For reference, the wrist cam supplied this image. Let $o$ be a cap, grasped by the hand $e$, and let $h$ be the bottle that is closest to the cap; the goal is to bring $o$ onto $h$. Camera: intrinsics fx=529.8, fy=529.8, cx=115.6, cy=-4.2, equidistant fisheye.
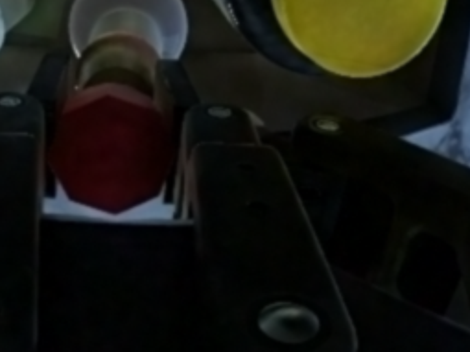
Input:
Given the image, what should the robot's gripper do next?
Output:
Tilt the cap's tail end 3 degrees left and 9 degrees farther from the camera, pivoting on its leading end. Then slide it straight on.
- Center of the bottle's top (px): (116, 101)
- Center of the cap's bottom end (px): (111, 136)
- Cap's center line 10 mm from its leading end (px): (111, 150)
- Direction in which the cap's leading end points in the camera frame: [-0.02, -0.01, 1.00]
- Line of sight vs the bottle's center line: 21 degrees
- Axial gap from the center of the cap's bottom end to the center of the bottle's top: 20.7 mm
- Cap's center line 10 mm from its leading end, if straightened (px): (107, 157)
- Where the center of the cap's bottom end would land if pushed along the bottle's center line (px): (116, 103)
